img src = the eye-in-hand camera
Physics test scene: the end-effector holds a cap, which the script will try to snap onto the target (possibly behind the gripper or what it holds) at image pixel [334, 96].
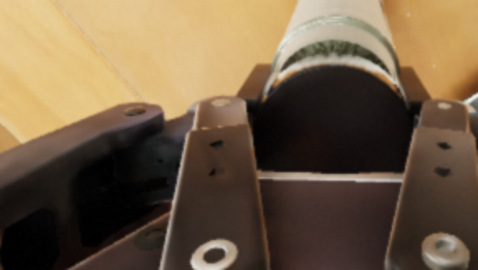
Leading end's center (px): [334, 123]
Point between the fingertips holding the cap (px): [334, 91]
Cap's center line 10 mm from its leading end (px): [333, 139]
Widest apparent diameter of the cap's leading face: 147 px
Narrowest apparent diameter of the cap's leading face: 136 px
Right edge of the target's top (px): [399, 99]
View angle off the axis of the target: 30 deg
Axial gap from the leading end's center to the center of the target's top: 5.4 mm
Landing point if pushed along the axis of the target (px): [335, 113]
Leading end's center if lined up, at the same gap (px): [333, 105]
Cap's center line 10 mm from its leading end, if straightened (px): [333, 144]

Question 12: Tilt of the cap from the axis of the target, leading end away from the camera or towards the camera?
Away

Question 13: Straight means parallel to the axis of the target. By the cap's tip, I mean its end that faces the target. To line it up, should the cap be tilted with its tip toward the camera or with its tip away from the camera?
Tilt it 9° with its tip toward the camera.

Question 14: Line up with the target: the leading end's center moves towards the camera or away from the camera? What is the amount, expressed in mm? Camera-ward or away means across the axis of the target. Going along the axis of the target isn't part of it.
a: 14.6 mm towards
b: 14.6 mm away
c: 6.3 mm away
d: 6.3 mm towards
d
